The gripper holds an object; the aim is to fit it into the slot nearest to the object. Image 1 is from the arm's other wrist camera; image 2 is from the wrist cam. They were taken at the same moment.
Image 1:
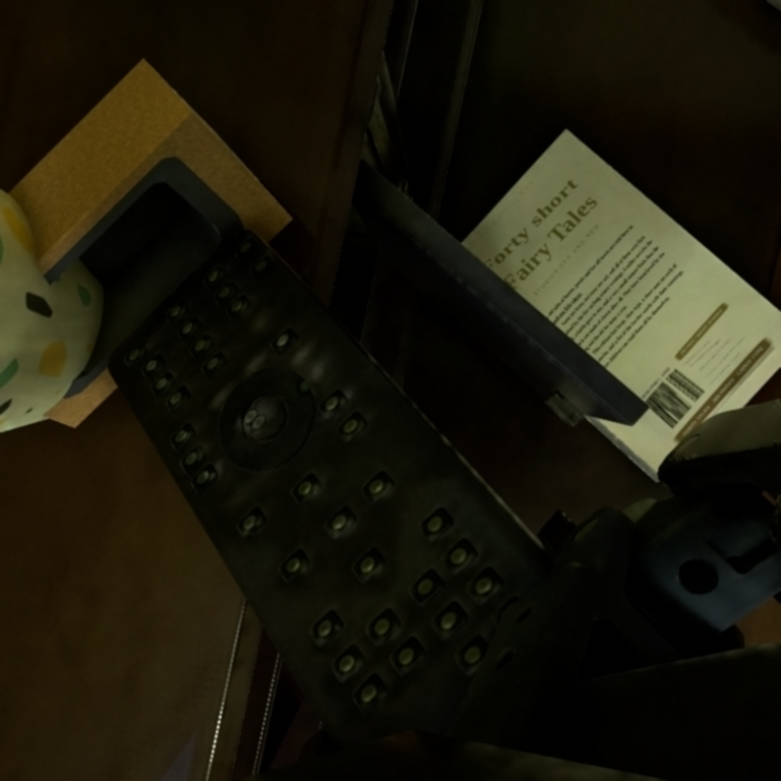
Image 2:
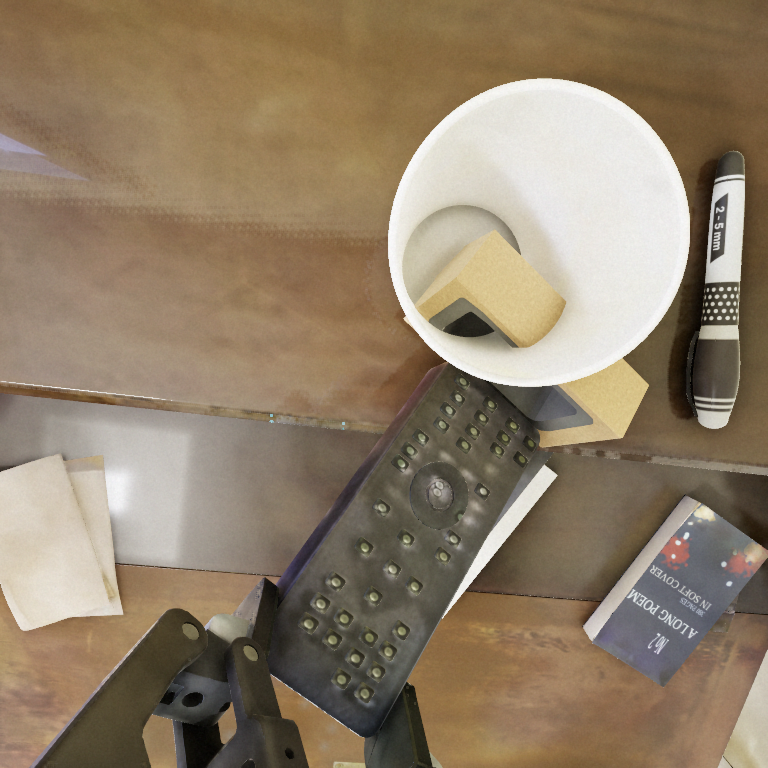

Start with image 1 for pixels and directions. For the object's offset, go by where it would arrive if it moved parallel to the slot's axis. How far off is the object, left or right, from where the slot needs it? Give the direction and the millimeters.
16 mm right
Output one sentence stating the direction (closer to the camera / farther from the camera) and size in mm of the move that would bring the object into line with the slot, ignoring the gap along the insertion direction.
Move it 20 mm closer to the camera.
